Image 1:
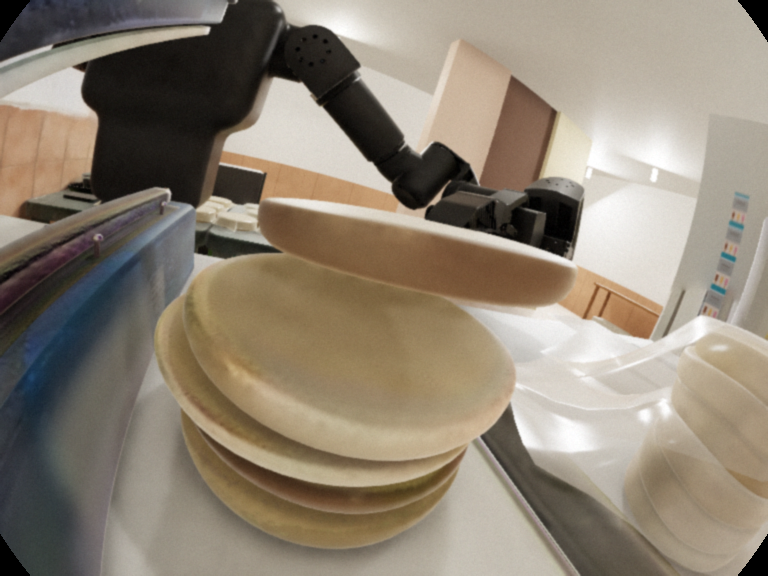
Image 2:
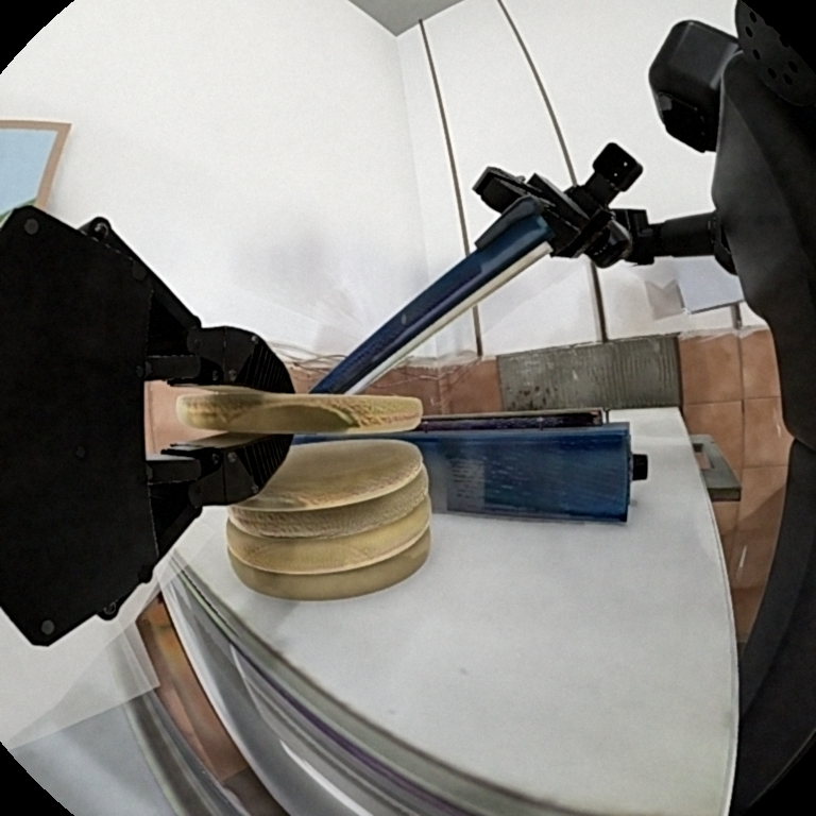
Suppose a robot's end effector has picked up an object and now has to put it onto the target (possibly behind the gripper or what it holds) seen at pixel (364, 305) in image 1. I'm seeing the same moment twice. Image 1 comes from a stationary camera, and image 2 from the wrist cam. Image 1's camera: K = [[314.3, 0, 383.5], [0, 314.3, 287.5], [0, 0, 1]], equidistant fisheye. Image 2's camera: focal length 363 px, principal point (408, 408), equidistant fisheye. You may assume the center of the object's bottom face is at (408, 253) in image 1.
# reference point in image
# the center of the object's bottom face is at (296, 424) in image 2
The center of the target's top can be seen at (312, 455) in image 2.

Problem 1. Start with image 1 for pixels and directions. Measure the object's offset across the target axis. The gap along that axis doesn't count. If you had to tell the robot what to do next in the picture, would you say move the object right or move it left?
I'd say move it left.
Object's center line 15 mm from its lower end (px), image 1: (414, 223)
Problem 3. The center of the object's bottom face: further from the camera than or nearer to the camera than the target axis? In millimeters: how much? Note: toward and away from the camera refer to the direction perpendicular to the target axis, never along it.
Further, 23 mm
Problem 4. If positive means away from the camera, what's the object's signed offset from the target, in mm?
+23 mm
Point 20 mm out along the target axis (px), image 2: (308, 427)
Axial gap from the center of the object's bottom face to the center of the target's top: 25 mm
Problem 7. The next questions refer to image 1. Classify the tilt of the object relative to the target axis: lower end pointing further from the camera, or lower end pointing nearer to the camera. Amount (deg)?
Nearer, 1°
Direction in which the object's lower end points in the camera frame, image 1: [-0.18, 0.95, 0.26]
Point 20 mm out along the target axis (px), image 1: (377, 263)
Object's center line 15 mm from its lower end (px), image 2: (296, 399)
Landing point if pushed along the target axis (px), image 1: (393, 298)
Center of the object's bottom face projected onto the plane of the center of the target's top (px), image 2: (301, 463)
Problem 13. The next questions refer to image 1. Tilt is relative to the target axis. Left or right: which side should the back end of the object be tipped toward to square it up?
Right
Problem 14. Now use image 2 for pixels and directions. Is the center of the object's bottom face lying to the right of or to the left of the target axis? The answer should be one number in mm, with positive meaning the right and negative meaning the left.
-8
